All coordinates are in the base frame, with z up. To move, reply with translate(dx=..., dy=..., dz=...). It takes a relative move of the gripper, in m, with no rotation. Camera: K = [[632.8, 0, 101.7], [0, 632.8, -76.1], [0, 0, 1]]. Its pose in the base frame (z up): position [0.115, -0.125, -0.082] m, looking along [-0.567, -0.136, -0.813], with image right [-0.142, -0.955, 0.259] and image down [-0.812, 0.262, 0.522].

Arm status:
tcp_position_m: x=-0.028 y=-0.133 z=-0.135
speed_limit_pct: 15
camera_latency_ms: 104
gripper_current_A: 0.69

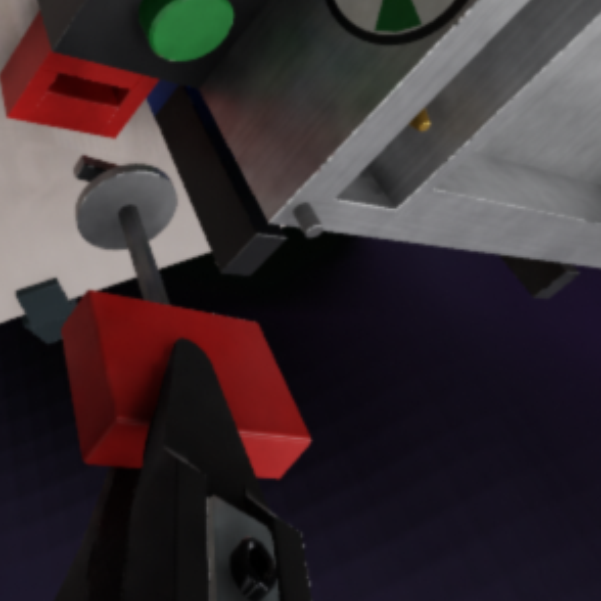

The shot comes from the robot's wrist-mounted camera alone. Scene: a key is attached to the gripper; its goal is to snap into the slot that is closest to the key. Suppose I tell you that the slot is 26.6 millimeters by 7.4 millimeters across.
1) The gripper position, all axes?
x=-0.028 y=-0.133 z=-0.135
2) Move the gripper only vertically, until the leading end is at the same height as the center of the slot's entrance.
translate(dx=0.000, dy=0.000, dz=-0.034)
